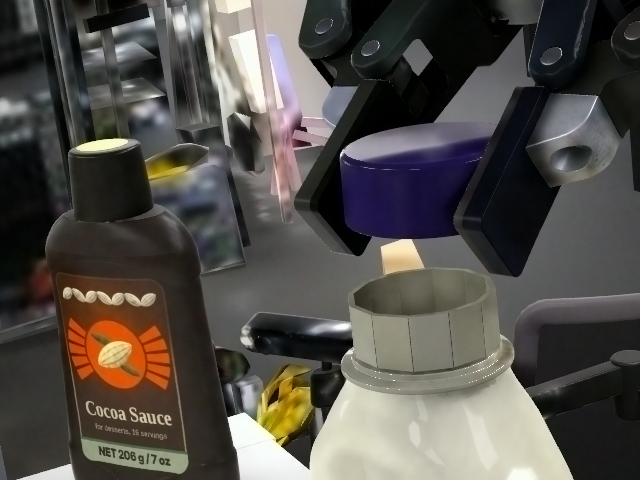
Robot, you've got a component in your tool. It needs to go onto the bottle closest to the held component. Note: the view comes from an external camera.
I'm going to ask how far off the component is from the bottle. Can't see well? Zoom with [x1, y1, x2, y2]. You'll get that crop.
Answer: [240, 40, 620, 420]
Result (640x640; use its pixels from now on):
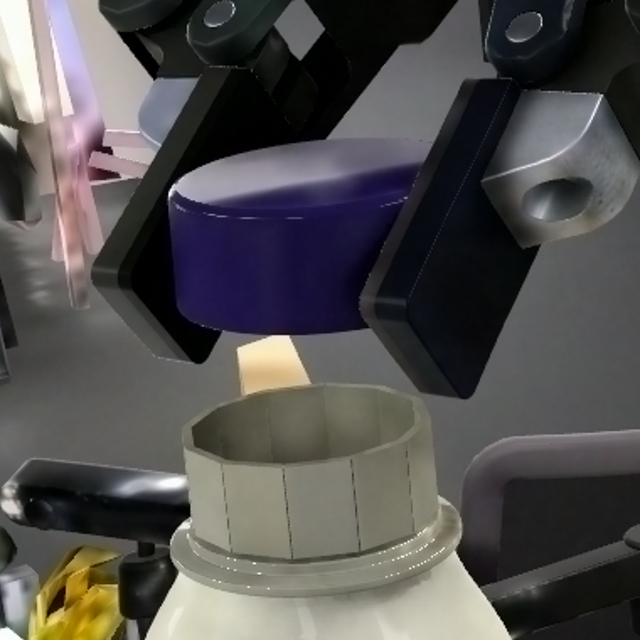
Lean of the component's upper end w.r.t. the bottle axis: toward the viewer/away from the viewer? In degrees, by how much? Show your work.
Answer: Bottom at (326, 292)
10 mm back along its center line: (319, 221)
If it were straight, that would be at (319, 221)
The difference has a component of 0.1 px toward the viewer
At about 1.86 px/mm, that's 0.1 / 1.86 = 0.1 mm
Its upper end leans asin(0.1 / 10) = 1° that way, so its bottom points away from the viewer
So: 1 degree toward
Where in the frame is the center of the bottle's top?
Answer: (305, 422)
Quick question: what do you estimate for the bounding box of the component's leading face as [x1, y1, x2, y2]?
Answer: [178, 249, 477, 339]
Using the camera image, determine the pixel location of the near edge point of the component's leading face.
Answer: (332, 336)
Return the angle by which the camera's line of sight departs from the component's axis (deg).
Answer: 74
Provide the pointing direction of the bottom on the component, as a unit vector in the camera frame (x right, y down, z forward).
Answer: [0.12, 0.95, 0.29]
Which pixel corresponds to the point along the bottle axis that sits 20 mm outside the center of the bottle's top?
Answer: (290, 285)
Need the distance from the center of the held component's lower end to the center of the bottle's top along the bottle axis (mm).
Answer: 19.1
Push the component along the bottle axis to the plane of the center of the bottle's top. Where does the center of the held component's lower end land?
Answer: (339, 424)
